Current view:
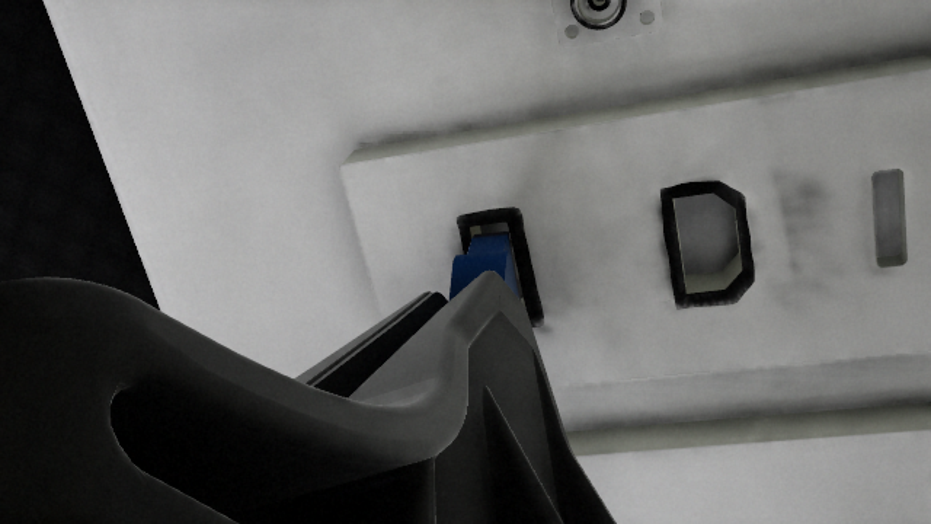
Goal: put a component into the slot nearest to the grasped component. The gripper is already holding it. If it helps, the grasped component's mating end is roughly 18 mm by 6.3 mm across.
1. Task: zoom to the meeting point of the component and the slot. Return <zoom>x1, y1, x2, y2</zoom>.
<zoom>450, 180, 620, 350</zoom>
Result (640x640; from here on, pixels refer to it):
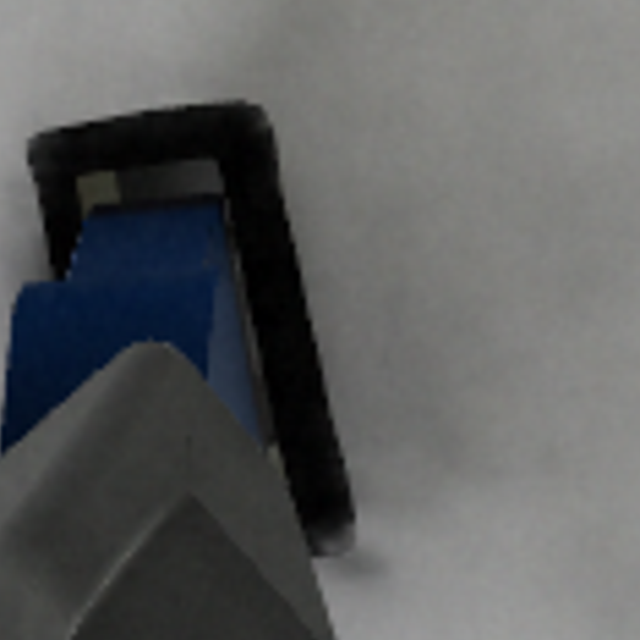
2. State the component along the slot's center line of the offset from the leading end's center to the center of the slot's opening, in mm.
2 mm
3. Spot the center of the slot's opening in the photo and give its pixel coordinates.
(184, 350)
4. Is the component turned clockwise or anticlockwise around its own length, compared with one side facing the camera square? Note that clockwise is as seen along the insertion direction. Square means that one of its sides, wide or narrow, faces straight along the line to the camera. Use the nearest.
Anticlockwise
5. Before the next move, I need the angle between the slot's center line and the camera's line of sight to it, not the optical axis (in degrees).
27 deg
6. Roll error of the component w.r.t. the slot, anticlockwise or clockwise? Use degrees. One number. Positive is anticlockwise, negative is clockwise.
-3
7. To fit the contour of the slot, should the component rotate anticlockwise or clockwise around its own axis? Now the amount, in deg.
Anticlockwise, 3 deg
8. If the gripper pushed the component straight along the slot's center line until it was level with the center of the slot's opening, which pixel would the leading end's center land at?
(194, 348)
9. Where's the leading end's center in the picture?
(187, 368)
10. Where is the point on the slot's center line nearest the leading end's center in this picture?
(177, 369)
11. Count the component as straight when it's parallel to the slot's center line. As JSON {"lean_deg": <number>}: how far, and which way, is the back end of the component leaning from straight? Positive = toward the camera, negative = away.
{"lean_deg": -3}
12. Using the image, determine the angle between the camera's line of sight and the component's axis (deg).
30 deg
